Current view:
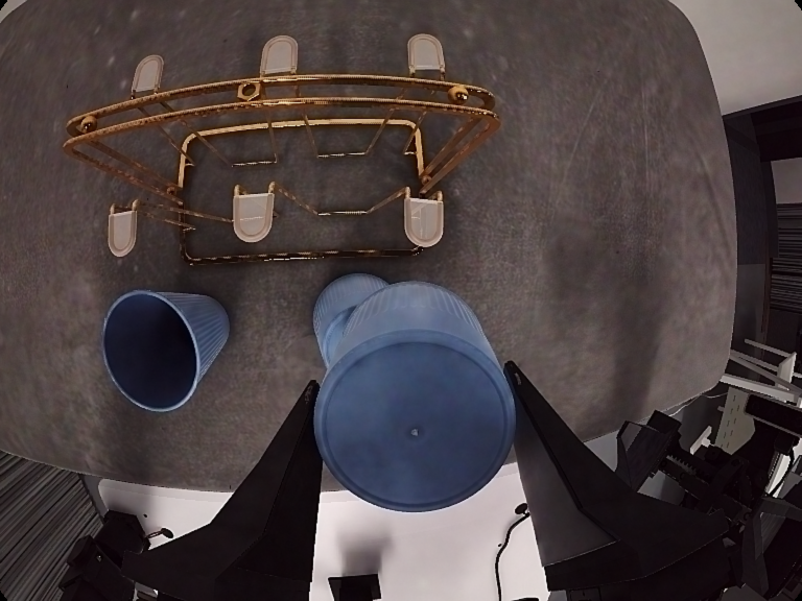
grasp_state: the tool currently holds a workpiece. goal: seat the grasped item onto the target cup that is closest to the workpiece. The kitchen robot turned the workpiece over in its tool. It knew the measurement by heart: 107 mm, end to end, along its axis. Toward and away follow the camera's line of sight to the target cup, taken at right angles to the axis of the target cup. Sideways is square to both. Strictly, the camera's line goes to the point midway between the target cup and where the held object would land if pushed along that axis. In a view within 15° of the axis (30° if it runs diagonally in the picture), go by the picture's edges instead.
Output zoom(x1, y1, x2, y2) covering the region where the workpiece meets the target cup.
zoom(250, 220, 580, 550)
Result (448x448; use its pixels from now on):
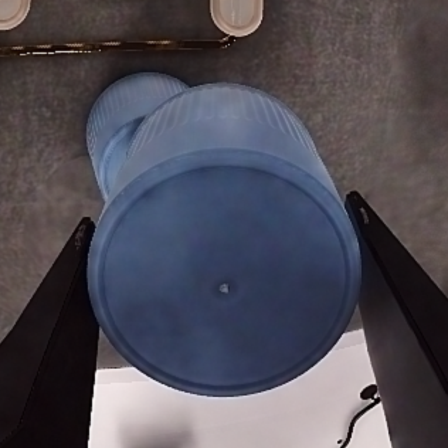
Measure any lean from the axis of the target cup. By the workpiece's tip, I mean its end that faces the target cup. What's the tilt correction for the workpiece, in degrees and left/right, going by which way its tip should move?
8.3° left
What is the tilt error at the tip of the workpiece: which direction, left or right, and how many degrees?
Right, 8.3°
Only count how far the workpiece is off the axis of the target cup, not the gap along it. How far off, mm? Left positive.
-22.0 mm
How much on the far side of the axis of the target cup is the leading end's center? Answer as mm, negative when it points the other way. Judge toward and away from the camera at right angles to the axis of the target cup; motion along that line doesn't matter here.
10.9
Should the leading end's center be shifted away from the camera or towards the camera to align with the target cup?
Towards
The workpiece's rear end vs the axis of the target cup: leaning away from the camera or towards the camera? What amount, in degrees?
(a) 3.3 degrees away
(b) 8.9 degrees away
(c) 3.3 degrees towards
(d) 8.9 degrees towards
d
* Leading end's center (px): [221, 183]
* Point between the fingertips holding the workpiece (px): [221, 222]
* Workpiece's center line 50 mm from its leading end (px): [222, 215]
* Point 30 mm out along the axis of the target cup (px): [166, 195]
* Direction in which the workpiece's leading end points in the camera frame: [0.03, -0.04, 1.00]
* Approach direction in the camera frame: [-0.17, -0.12, 0.98]
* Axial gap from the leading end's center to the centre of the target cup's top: 15.9 mm
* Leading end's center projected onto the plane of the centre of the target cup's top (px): [214, 173]
